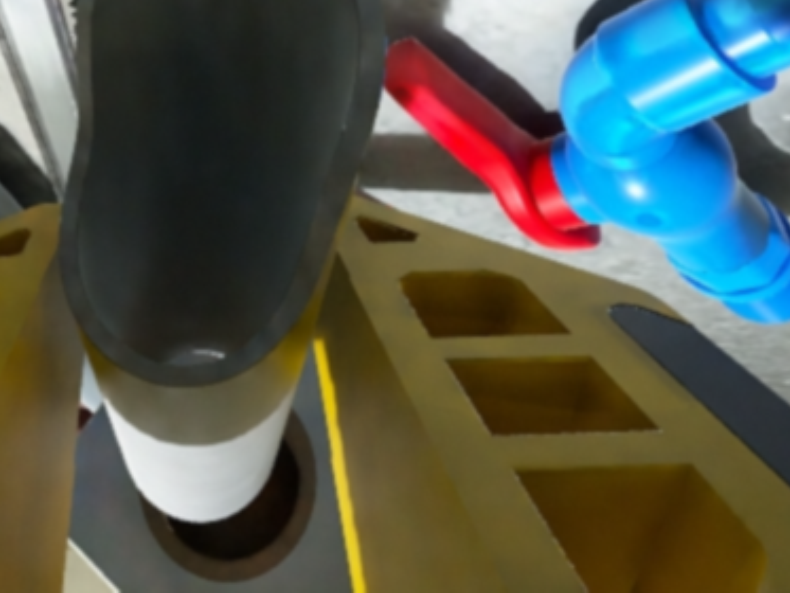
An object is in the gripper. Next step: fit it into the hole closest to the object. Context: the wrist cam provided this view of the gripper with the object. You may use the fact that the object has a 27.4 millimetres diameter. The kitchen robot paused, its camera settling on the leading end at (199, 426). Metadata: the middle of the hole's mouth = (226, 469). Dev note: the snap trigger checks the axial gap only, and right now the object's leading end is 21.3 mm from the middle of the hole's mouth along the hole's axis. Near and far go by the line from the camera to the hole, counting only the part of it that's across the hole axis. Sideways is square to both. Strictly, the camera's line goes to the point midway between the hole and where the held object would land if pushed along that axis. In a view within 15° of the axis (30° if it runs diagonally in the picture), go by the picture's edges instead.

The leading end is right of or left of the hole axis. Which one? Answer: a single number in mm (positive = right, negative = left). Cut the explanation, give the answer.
-1.9

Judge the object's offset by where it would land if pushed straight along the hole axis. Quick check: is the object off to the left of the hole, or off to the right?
It's off to the left.

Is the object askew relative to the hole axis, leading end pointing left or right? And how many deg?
Left, 5 deg

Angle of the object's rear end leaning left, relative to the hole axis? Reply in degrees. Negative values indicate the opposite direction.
-5

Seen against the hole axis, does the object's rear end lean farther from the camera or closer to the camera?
Closer

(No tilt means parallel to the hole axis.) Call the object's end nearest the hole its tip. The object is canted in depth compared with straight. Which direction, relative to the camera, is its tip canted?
Away from the camera

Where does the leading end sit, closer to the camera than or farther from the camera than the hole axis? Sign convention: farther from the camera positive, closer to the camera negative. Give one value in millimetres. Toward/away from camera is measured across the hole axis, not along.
1.9

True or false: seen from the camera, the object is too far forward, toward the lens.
False

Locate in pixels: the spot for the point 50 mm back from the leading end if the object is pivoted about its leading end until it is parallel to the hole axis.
(151, 297)

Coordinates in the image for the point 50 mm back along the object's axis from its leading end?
(196, 325)

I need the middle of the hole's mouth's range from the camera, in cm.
17.2 cm

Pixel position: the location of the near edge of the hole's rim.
(256, 553)

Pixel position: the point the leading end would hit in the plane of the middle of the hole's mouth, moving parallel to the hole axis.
(213, 463)
